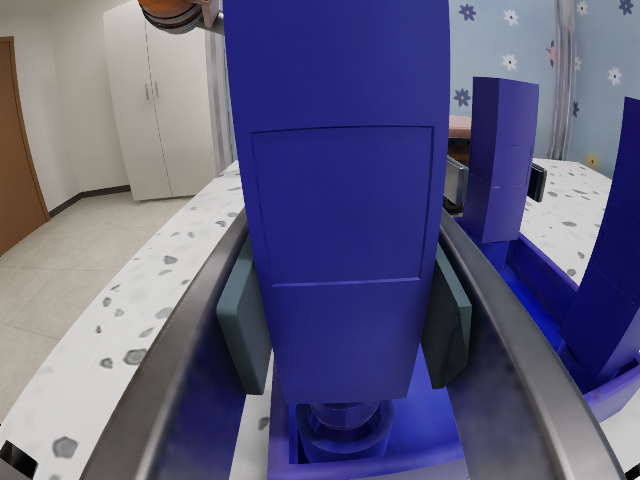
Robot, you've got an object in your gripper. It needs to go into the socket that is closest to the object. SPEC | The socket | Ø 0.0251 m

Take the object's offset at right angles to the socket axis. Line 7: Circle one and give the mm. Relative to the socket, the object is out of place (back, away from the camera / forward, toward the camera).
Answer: Back, away from the camera, 1.8 mm
